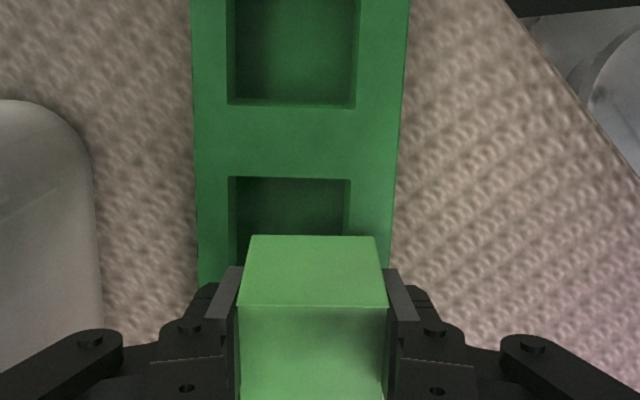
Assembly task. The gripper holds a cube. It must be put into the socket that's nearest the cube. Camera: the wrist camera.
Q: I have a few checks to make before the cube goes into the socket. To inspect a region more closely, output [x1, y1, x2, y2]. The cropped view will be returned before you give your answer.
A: [110, 50, 460, 400]
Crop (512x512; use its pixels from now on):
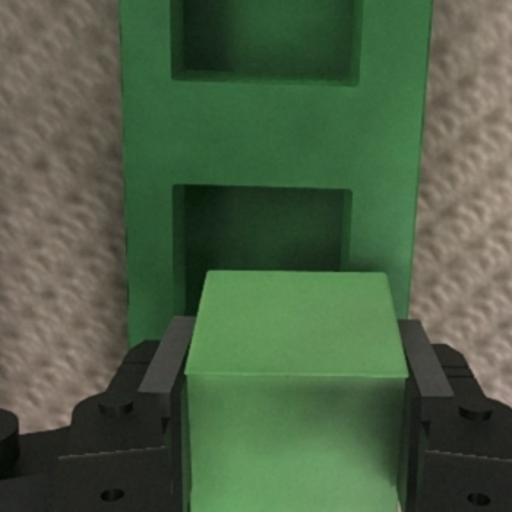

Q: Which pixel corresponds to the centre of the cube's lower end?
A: (295, 346)

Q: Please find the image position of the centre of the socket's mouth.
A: (260, 271)

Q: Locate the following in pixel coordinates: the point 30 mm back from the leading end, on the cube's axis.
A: (295, 441)

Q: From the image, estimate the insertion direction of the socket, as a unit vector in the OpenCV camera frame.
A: [-0.03, -0.28, 0.96]

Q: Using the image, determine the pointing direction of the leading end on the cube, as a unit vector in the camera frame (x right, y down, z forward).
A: [-0.01, -0.41, 0.91]

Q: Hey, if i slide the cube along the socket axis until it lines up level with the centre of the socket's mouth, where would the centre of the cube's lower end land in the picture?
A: (295, 328)

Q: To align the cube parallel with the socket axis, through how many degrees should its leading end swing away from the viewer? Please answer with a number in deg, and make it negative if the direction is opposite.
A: 7.5

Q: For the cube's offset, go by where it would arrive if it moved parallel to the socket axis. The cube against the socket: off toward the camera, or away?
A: away

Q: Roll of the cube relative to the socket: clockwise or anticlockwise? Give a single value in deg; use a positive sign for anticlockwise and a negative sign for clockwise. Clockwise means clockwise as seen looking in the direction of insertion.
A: 1.1

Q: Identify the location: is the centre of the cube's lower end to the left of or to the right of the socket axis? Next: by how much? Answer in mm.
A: Right, 7.7 mm

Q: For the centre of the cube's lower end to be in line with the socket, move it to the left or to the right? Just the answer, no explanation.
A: Left

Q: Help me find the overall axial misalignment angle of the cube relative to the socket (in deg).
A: 7.5°
